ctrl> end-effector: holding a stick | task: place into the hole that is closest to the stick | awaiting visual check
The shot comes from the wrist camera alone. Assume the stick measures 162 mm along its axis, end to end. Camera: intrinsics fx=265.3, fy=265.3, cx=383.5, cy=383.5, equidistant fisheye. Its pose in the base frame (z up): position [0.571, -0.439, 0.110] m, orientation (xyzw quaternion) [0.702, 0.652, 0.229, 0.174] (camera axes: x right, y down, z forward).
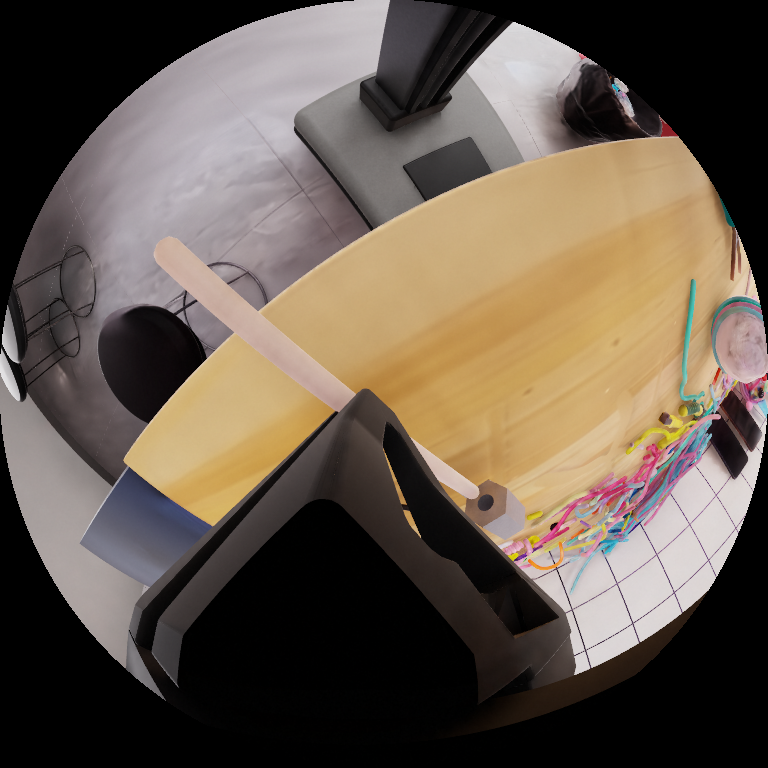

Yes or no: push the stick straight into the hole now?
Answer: No. Tilt the stick's back end 4 deg up in the image, pivoting on its leading end. Shift the stick 3.6 mm right and 5.7 mm down in the image. Then slide it straight in.

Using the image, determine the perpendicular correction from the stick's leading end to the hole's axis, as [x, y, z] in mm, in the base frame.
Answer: [-1.7, 2.3, 6.1]

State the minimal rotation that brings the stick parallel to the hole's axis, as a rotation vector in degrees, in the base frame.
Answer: [3, -3, 0]

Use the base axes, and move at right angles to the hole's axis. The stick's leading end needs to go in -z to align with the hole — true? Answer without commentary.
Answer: No

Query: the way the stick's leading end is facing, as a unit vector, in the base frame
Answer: [0.79, 0.60, -0.08]
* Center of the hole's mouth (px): x=485, y=502
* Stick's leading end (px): x=474, y=493
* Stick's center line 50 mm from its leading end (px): x=426, y=460
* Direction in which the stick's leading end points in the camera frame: [0.63, 0.57, 0.53]
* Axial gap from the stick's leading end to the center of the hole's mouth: 3.9 mm
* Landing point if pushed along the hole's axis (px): x=477, y=496
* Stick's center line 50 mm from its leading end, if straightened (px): x=424, y=453
